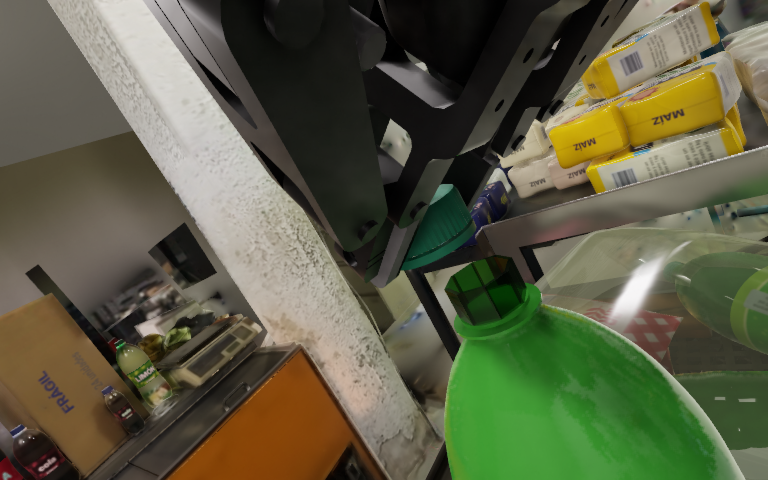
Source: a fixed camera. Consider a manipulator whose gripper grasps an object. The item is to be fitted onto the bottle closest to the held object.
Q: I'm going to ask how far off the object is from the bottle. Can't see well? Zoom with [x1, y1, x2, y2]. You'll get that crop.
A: [380, 180, 560, 360]
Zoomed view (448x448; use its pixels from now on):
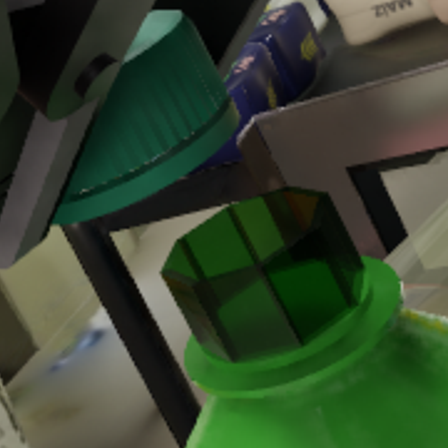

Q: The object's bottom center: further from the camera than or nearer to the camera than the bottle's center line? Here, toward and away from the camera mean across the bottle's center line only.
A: nearer

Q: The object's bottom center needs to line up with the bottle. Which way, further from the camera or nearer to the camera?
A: further

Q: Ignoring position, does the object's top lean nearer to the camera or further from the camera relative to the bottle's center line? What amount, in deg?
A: 1 deg nearer

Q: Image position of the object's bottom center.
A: (133, 163)

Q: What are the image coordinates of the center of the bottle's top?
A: (242, 233)

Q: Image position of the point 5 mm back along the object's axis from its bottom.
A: (117, 131)

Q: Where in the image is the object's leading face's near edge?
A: (146, 197)

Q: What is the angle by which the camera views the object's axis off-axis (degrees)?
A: 73

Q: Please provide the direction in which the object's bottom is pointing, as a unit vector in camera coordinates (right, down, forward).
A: [0.47, 0.85, 0.21]

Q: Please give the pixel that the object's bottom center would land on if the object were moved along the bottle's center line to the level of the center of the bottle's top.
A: (189, 267)

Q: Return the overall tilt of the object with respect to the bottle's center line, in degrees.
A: 1

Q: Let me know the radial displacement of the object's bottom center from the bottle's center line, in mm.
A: 9.3
